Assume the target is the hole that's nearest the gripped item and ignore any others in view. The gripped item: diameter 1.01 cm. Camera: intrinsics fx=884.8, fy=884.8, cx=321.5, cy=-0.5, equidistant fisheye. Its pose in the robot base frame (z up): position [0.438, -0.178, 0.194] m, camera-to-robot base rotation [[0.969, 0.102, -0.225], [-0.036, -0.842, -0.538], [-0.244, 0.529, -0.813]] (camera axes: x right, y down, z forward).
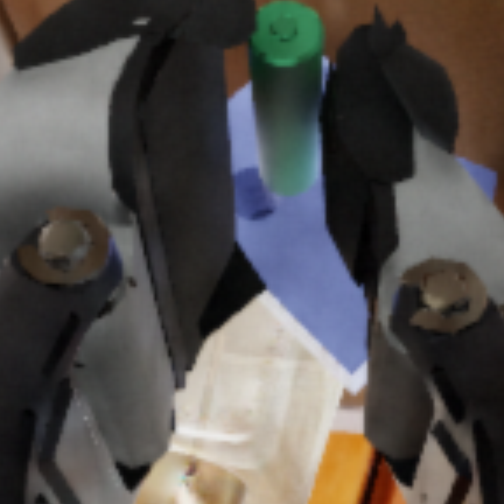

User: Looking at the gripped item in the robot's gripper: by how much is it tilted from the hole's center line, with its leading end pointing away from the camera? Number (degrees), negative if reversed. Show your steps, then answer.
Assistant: Leading end at (288, 170)
30 mm back along its center line: (286, 83)
If it were straight, that would be at (271, 97)
The difference has a component of 9.4 px farther from the camera
At about 6.36 px/mm, that's 9.4 / 6.36 = 1.5 mm
Its back end leans asin(1.5 / 30) = 3° that way, so its leading end points closer to the camera
So: -3

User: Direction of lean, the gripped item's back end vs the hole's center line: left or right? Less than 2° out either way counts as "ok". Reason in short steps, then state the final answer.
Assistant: Leading end at (288, 170)
30 mm back along its center line: (286, 83)
If it were straight, that would be at (271, 97)
The difference has a component of 17.9 px right
At about 7.05 px/mm, that's 17.9 / 7.05 = 2.5 mm
Its back end leans asin(2.5 / 30) = 5° that way, so its leading end points left
So: Right

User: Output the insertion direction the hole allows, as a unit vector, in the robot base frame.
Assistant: [-0.10, -0.90, -0.43]

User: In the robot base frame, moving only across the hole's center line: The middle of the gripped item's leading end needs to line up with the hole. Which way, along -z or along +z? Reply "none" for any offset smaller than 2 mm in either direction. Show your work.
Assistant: Move right ≈ -7.3 mm, along [0.87, 0.13, -0.47]
Move farther from the camera ≈ 4.4 mm, along [-0.48, 0.42, -0.77]
z: -7.3 × -0.47 + 4.4 × -0.77 = 0.0 mm
So: none

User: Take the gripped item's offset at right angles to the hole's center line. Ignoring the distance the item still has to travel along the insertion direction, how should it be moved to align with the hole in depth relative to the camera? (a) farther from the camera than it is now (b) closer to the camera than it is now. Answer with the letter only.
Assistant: a

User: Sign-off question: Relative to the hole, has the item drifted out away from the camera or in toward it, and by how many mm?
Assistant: In toward the camera, 4.4 mm

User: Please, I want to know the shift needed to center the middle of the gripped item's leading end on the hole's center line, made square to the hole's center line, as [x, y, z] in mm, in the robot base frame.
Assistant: [-8.5, 0.9, 0.1]

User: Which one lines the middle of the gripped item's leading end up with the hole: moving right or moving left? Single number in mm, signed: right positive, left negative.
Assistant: -7.3

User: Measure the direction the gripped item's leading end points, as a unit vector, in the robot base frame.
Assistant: [-0.15, -0.92, -0.35]
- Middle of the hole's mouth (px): (253, 193)
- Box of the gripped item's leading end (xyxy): [259, 143, 318, 197]
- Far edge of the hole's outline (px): (246, 167)
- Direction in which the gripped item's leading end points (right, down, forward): [-0.02, 0.58, 0.82]
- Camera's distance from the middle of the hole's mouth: 17.1 cm
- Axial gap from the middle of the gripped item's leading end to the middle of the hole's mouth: 18.3 mm
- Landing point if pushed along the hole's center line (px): (296, 203)
